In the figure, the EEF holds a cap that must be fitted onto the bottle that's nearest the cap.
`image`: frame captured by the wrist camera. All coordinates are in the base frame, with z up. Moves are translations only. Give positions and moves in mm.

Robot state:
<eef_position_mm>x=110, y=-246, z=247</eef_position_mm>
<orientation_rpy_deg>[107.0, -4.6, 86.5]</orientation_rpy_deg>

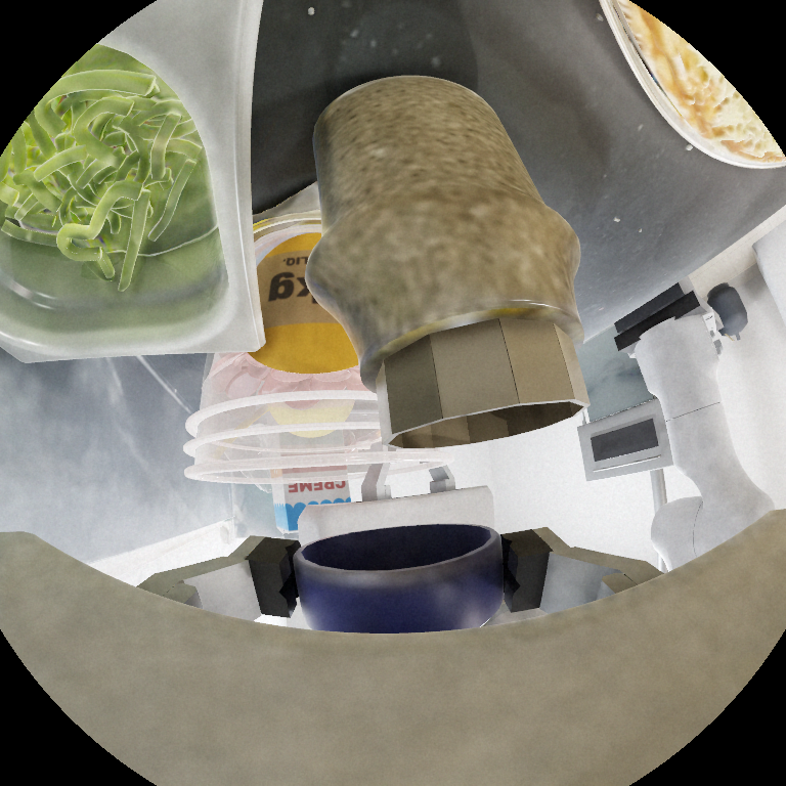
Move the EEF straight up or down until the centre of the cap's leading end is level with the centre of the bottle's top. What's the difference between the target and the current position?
x=0, y=0, z=-26

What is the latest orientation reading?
[107.0, -4.6, 86.5]
